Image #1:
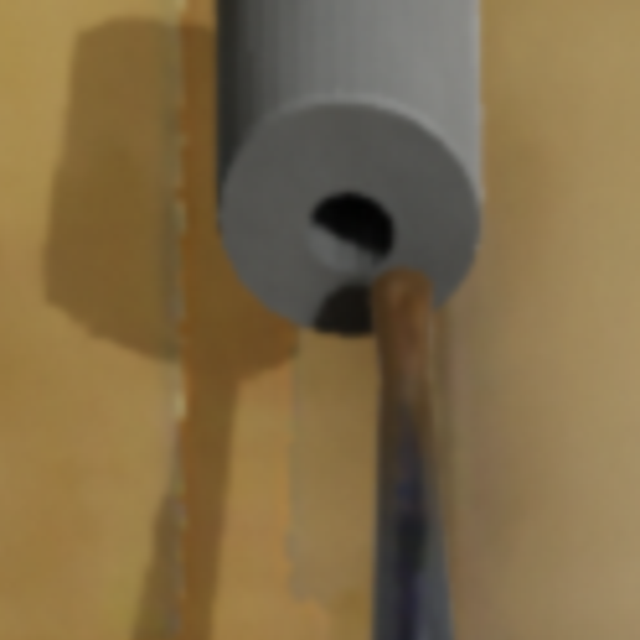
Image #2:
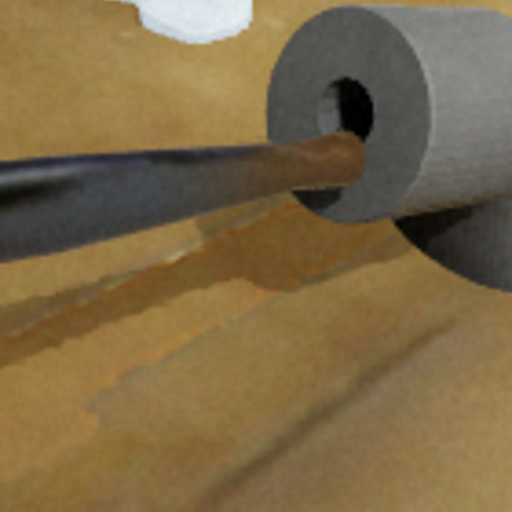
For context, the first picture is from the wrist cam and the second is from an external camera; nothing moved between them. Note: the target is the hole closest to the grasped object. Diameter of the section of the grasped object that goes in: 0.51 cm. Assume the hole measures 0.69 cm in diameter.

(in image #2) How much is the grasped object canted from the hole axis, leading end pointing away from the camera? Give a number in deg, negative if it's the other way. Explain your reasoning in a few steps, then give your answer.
If it were straight, the grasped object would be seen about 42° from end-on
It's seen about 43° from end-on
Its back end leans 43 - 42 = 1° away from the camera, so its leading end points towards the camera
Answer: -1
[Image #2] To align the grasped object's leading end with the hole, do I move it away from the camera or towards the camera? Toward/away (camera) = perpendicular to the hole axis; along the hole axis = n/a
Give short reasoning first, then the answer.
Image #2: leading end at [344, 158], hole at [345, 114]
Image #1: leading end at [401, 293], hole at [350, 234]
Let g be the gap along the axis, d the offset away from image #2's camera, and s the offset downward in image #2
s ≈ 4.1 mm
In image #2 it looks 0.2 mm out along the axis: 0.67 g + 0.74 d - 0.02 s = 0.2
In image #1 it looks 4.1 mm across the axis (right is positive): -0.83 d + 0.56 s = 4.1
Solving: g = 2.8 mm, d = -2.2 mm
Answer: Away
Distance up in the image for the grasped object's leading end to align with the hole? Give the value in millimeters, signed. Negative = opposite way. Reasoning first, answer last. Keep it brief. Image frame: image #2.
Leading end at [344, 158], hole at [345, 114]
Gap along the axis ≈ 2.8 mm
Pushed straight in, it lands at [365, 155]
Its miss has a component of 43.3 px down in the image
Scale that way ≈ 10.68 px/mm
Offset = 43.3 / 10.68 = 4.1 mm
Answer: 4.1
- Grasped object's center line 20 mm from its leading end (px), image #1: [404, 542]
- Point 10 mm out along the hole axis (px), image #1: [351, 359]
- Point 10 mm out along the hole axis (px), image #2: [267, 120]
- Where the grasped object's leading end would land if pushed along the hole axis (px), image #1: [401, 259]
